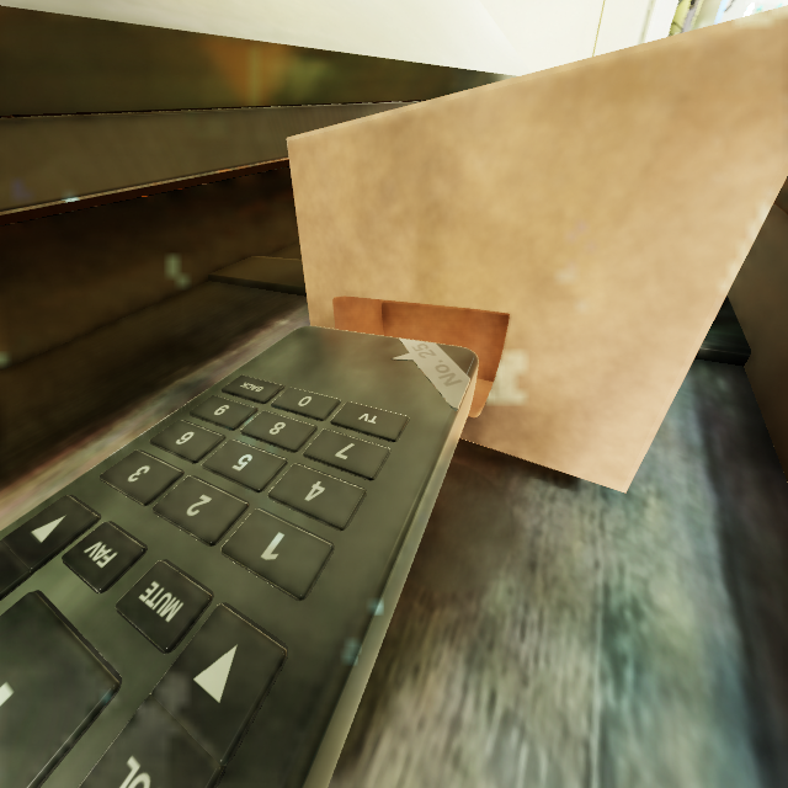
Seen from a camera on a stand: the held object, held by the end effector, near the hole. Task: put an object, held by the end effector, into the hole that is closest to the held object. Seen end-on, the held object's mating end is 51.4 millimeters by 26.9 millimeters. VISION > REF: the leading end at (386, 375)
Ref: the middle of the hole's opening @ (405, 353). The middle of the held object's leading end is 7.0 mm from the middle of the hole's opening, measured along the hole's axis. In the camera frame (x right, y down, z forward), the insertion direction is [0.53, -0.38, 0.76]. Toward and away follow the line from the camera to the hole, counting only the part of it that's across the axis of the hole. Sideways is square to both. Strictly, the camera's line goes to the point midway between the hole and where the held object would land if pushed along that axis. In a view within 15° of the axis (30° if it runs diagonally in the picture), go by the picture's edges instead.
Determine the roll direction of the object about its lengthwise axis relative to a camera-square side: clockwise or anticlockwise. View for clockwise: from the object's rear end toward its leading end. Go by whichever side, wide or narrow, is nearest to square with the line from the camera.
anticlockwise
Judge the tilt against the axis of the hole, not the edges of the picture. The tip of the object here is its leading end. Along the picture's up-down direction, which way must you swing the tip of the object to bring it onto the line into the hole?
Downward
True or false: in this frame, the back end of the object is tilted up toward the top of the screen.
False
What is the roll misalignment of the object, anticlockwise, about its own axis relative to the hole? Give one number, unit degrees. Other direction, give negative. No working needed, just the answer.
-1
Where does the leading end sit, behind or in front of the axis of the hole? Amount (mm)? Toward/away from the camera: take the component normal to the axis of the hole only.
behind, 4 mm
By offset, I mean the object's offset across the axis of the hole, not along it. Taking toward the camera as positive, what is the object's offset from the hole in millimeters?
-4 mm
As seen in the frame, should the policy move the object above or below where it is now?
Above
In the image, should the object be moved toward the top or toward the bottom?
Top
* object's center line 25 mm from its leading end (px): (337, 436)
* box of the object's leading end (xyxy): [310, 323, 475, 422]
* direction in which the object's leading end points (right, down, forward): [0.42, -0.60, 0.68]
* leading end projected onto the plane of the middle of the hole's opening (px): (399, 367)
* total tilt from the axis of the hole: 14°
